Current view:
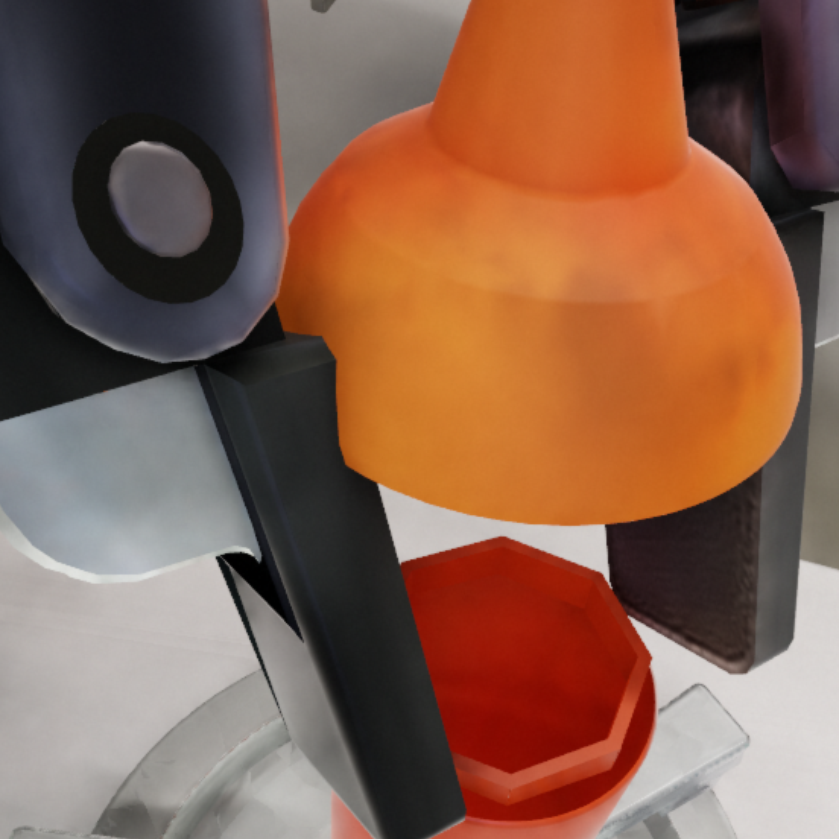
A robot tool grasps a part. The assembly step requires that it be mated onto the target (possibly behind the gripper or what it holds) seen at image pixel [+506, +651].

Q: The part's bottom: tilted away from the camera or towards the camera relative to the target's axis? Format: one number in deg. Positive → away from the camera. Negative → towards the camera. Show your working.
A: If it were straight, the part would be seen about 53° from end-on
It's seen about 58° from end-on
Its top leans 58 - 53 = 5° away from the camera, so its bottom points towards the camera
Final answer: -5
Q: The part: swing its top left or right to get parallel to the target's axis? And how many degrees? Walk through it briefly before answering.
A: Bottom at (538, 353)
10 mm back along its center line: (549, 195)
If it were straight, that would be at (562, 204)
The difference has a component of 14.4 px left
At about 17.33 px/mm, that's 14.4 / 17.33 = 0.8 mm
Its top leans asin(0.8 / 10) = 5° that way, so its bottom points right
Final answer: right, 5°
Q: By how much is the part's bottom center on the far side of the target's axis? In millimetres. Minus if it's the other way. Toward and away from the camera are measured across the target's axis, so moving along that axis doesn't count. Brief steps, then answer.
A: Bottom at (538, 353), target at (506, 651)
Gap along the axis ≈ 32.1 mm
Pushed straight on, it lands at (493, 627)
Its miss has a component of 21.4 px away from the camera
Scale that way ≈ 8.24 px/mm
Offset = 21.4 / 8.24 = 2.6 mm
Final answer: 2.6
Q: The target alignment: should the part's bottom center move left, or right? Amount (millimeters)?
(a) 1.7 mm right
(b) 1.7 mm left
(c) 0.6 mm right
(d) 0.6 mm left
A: a
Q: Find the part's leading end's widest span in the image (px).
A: 528 px
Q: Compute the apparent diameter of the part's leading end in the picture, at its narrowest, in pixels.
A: 308 px
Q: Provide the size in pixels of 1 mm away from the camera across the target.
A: 8.4
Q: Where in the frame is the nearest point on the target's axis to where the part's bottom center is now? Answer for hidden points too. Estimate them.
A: (558, 383)
